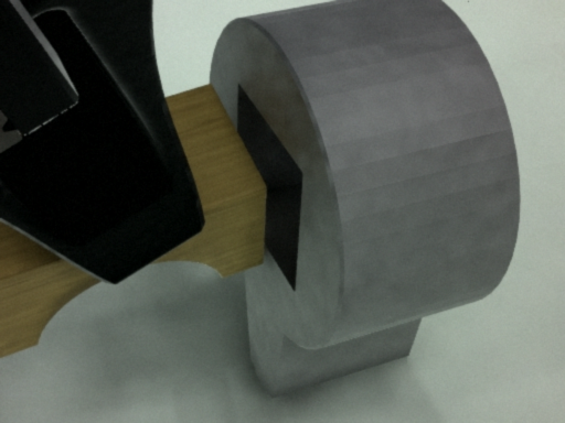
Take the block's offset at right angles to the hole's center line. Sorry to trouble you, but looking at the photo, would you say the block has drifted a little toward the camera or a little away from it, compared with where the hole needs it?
away
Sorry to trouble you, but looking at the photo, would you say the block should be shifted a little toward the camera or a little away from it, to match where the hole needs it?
toward
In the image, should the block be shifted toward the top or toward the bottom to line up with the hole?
Toward the bottom
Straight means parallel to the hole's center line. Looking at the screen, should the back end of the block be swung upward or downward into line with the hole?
upward
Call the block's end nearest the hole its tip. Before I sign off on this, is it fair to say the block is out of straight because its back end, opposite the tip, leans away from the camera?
Yes
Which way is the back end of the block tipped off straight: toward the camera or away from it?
The back end is tipped away from the camera.
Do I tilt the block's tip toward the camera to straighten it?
No.
